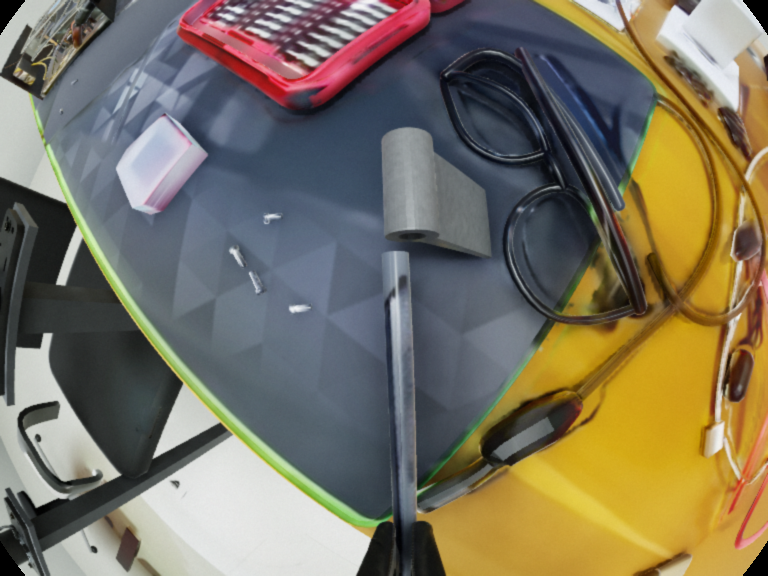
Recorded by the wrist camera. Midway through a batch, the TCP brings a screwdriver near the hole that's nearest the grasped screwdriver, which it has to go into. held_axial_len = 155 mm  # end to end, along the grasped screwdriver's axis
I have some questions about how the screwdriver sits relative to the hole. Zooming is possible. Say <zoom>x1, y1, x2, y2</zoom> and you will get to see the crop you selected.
<zoom>320, 180, 480, 340</zoom>
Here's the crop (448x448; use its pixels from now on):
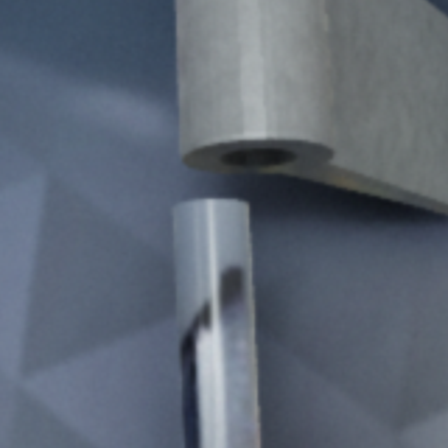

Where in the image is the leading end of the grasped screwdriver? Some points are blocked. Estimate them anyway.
[210, 205]

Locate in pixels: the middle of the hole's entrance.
[258, 158]

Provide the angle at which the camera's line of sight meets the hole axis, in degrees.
77 degrees

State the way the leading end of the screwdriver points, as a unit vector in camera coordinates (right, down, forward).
[-0.04, -1.00, 0.08]

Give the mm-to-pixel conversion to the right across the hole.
10.0

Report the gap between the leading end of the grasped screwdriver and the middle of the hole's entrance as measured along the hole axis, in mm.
5.4 mm

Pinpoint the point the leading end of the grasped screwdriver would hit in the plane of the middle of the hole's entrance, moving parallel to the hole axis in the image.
[208, 150]

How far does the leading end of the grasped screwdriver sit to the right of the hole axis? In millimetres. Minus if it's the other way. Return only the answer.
-4.9

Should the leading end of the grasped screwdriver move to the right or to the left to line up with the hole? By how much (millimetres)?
right, 4.9 mm
